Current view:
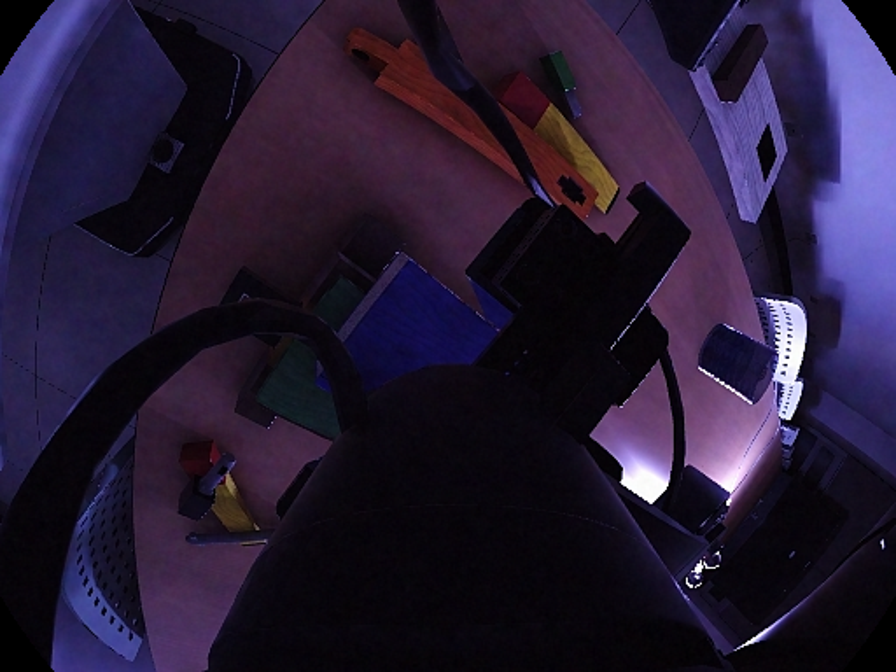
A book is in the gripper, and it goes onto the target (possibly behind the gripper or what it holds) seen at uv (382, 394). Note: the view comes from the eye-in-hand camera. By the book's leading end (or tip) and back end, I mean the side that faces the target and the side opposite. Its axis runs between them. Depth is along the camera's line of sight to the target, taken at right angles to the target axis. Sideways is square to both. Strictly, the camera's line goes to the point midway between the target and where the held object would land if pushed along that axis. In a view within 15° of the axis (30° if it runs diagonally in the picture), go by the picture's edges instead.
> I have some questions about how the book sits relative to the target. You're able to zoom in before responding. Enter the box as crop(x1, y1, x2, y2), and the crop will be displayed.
crop(200, 100, 700, 600)
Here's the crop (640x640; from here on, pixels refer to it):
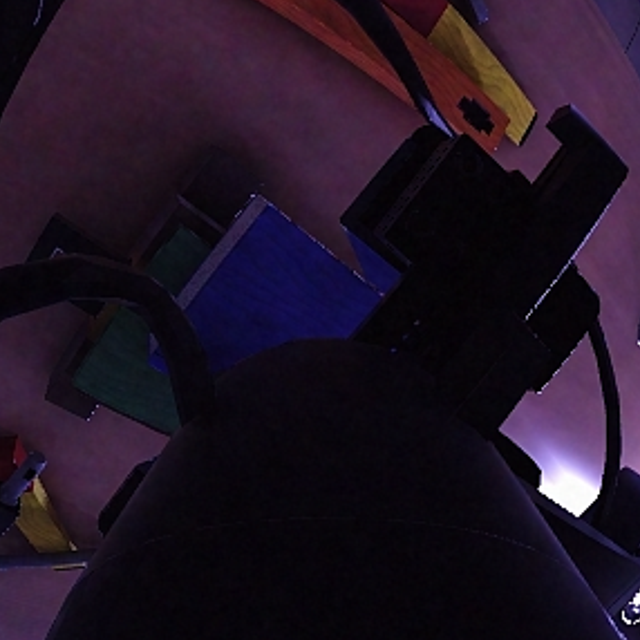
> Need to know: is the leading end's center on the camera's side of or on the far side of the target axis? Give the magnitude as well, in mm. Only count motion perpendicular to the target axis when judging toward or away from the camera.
camera's side, 8.3 mm
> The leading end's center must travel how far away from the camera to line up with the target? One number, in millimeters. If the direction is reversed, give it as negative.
8.3
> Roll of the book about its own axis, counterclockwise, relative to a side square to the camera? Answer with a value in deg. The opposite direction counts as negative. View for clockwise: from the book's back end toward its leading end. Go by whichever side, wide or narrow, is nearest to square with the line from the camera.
21
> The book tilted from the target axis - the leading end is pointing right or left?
right
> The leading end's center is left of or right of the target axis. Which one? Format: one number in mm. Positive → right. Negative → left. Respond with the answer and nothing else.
33.1
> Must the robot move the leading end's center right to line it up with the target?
no
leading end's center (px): [306, 339]
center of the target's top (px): [234, 377]
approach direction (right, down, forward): [-0.36, -0.40, 0.84]
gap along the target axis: 12.3 mm
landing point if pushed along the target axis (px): [296, 325]
